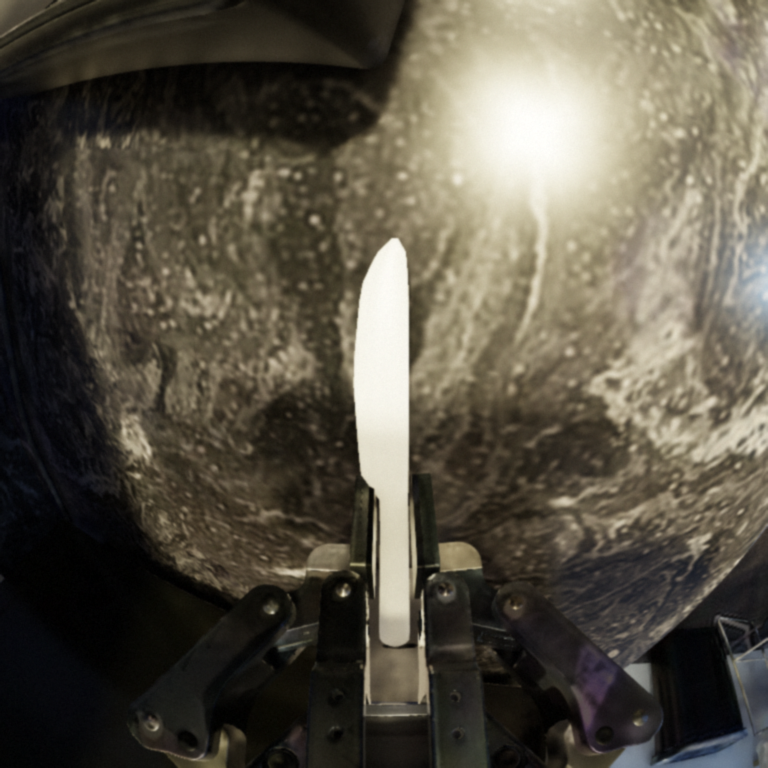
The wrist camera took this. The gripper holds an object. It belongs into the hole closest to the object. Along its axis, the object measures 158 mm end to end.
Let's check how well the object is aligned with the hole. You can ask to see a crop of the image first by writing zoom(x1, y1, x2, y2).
zoom(360, 550, 460, 650)
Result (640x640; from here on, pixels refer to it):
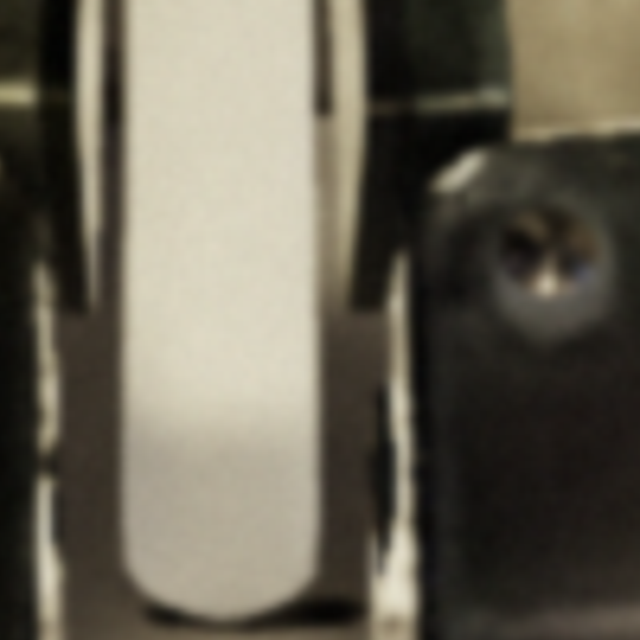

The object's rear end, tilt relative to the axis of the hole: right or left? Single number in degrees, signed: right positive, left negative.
5

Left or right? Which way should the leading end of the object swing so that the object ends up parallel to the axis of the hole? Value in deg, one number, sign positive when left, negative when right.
-5

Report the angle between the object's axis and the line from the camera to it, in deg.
36

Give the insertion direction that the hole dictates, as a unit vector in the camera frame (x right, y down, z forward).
[0.10, 0.89, 0.44]

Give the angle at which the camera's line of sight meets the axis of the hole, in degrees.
25

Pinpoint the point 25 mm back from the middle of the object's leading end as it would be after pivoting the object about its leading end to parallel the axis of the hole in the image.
(189, 444)

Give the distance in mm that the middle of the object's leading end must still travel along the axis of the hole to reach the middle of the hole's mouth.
0.8 mm

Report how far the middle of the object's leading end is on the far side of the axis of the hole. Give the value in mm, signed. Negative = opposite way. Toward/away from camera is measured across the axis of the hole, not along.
0.5

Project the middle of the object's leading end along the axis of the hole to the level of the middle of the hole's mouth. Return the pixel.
(223, 615)

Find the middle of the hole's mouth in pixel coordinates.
(255, 616)

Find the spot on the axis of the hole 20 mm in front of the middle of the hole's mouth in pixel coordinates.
(232, 488)

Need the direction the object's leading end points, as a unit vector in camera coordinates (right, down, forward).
[0.04, 0.96, 0.26]

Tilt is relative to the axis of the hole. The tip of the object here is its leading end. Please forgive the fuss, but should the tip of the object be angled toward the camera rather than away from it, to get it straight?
No

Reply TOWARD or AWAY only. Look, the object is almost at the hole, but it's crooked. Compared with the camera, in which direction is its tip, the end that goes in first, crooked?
TOWARD

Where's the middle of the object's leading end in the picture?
(222, 610)

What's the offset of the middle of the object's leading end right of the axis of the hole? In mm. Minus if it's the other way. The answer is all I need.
-2.1

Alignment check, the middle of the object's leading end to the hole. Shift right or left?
Right

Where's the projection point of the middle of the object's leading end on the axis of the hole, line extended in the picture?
(254, 611)
